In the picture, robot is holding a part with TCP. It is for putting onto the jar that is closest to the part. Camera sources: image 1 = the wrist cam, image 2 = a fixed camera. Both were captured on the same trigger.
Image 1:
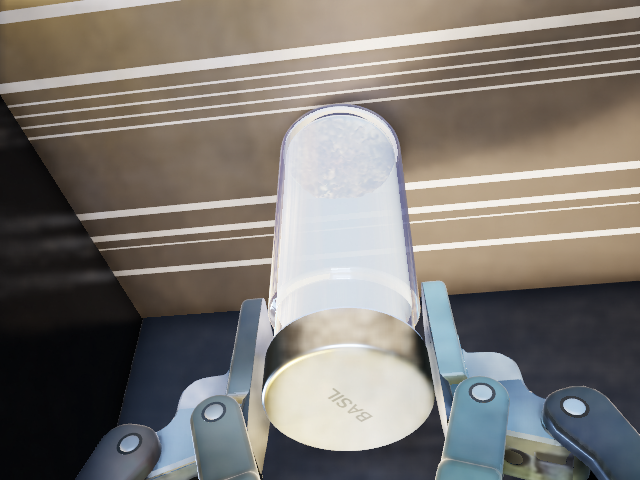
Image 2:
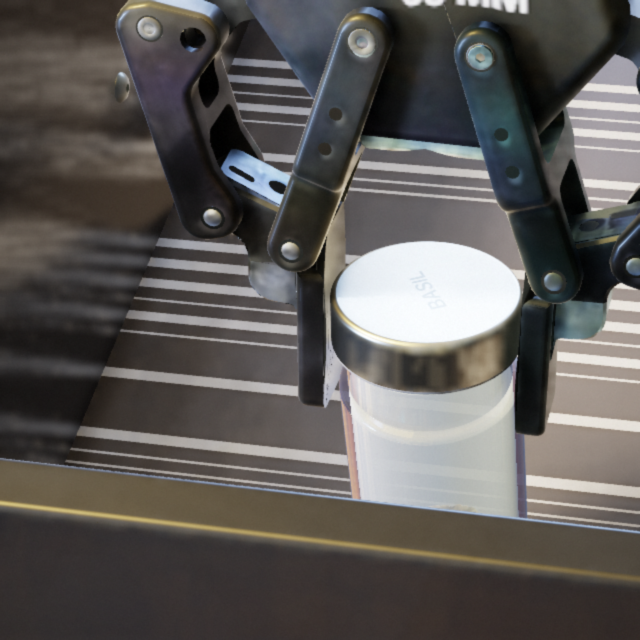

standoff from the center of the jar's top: 12.7 mm
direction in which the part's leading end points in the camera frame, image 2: [0.03, 0.83, 0.56]
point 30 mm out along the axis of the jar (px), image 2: (422, 279)
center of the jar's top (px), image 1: (344, 320)
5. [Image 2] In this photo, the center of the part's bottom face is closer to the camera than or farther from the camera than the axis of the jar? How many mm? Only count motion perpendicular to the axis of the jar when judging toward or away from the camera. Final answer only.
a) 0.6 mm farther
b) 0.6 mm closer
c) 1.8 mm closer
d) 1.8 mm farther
c
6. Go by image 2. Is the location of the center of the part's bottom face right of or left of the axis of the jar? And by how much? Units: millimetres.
0.2 mm left
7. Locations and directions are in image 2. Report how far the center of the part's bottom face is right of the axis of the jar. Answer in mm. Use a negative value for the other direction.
-0.2
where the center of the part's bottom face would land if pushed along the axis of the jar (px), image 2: (429, 377)
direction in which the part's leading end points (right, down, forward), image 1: [0.01, -0.63, 0.78]
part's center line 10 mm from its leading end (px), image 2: (426, 304)
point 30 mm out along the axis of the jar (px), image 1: (346, 419)
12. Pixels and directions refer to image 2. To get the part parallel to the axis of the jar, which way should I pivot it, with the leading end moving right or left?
right
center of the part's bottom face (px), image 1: (346, 362)
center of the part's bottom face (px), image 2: (426, 339)
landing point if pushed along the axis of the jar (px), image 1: (345, 324)
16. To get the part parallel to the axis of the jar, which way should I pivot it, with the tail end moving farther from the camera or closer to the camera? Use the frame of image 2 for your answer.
closer
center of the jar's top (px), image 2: (429, 372)
